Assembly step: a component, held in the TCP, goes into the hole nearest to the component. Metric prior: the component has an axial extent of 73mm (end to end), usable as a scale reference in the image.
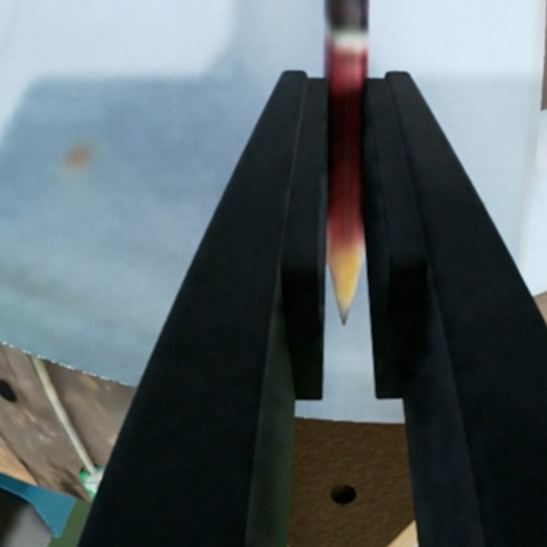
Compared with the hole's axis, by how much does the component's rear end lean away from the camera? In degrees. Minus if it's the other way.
6
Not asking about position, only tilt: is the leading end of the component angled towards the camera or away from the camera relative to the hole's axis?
towards
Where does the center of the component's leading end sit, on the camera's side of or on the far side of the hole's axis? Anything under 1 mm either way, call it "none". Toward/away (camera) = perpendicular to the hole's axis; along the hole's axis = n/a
far side
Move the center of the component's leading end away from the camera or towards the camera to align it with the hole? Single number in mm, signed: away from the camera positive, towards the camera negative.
-1.6
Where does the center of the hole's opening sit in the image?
[343, 494]
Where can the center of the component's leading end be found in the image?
[343, 324]
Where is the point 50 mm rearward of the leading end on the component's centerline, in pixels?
[346, 47]
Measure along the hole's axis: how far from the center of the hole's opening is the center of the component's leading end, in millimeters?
63.4 mm
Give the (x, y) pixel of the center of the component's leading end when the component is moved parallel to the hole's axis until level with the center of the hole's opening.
[344, 489]
